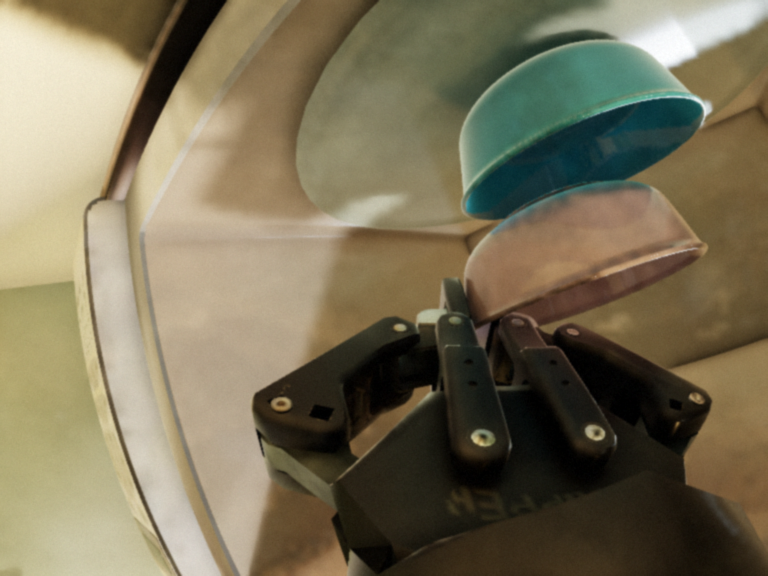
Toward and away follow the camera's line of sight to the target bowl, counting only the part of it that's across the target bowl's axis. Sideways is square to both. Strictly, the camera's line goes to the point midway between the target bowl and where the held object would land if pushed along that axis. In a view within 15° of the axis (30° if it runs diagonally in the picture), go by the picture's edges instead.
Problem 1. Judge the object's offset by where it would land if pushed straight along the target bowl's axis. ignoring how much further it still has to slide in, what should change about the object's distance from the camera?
make it closer
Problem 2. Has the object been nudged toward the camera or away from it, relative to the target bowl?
Away from it
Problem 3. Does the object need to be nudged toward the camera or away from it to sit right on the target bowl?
Toward it
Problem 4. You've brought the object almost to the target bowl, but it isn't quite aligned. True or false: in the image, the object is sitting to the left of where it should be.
True
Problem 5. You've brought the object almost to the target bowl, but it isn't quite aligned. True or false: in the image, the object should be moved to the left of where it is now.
False
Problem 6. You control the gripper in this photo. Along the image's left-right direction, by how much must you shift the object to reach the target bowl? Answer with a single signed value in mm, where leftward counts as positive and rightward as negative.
-22.0 mm
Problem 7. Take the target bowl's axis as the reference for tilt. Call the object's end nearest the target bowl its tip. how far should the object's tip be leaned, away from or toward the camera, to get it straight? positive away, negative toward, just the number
-9°
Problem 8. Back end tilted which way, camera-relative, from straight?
Toward the camera.
